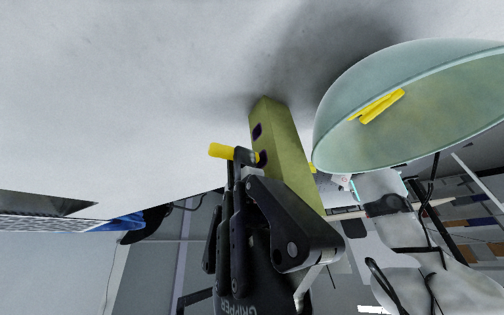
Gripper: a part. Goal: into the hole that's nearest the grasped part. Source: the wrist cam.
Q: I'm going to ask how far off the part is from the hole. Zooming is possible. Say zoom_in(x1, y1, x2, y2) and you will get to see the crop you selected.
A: zoom_in(200, 130, 300, 230)
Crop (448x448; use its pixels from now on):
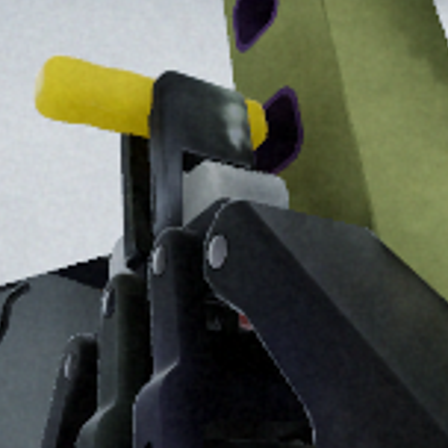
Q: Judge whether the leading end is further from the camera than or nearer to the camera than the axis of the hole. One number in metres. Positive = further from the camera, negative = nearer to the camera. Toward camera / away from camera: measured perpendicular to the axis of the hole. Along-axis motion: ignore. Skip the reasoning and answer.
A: -0.0028
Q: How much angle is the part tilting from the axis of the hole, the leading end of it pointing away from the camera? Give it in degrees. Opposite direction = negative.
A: 0
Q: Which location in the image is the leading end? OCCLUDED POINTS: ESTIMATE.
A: (257, 130)
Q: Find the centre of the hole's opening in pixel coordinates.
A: (274, 134)
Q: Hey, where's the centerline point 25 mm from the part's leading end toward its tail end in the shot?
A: (163, 110)
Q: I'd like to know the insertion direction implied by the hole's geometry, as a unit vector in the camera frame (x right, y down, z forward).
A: [0.84, 0.21, 0.49]
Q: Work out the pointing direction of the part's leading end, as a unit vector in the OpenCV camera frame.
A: [0.85, 0.19, 0.50]
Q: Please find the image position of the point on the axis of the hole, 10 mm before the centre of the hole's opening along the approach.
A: (240, 126)
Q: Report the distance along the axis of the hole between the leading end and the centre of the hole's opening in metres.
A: 0.0069 m
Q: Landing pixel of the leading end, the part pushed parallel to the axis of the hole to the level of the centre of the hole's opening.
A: (280, 136)
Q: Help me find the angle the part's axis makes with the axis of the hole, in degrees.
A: 1
